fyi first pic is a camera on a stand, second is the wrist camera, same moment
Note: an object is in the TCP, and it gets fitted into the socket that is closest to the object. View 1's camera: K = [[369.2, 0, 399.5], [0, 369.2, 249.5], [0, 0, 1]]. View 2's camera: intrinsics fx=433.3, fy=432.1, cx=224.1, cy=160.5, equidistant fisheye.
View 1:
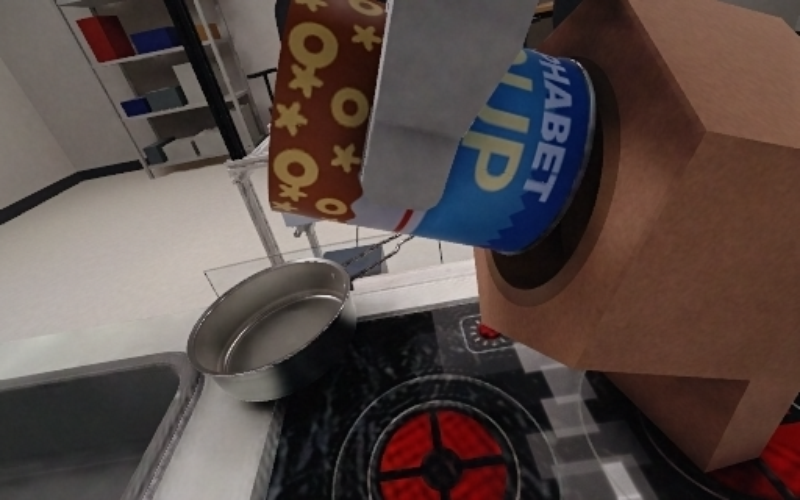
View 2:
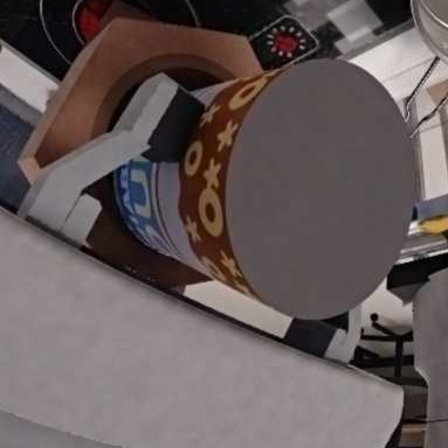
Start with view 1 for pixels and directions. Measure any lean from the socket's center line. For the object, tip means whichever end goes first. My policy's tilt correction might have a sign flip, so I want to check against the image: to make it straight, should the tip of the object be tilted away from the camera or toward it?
The tip should be tilted toward the camera.

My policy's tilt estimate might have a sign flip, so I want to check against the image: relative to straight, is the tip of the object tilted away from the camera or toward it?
The tip is tilted away from the camera.

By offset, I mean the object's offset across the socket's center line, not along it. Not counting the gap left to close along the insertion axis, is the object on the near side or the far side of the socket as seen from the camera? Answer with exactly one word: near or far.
far

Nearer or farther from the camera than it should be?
farther

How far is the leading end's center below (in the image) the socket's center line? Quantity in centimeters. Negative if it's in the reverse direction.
-0.83

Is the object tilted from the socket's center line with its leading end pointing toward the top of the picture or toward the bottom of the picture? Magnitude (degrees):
down, 3.6°

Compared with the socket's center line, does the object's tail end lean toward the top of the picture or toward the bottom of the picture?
up

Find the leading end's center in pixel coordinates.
(525, 162)

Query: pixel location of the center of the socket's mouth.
(530, 187)

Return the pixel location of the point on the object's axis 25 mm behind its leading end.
(459, 146)

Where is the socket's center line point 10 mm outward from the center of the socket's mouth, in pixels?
(503, 183)

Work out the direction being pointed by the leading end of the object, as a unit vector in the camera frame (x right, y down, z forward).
[0.96, 0.16, 0.23]

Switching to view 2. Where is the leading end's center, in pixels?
(194, 175)

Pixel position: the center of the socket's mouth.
(189, 154)

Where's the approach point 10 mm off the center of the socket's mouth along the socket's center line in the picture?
(202, 152)

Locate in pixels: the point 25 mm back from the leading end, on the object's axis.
(225, 179)

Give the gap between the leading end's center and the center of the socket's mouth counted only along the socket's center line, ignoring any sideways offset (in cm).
0.26 cm

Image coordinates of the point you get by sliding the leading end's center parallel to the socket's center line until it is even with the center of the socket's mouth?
(190, 175)

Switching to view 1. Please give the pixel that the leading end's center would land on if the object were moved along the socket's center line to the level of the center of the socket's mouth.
(532, 163)
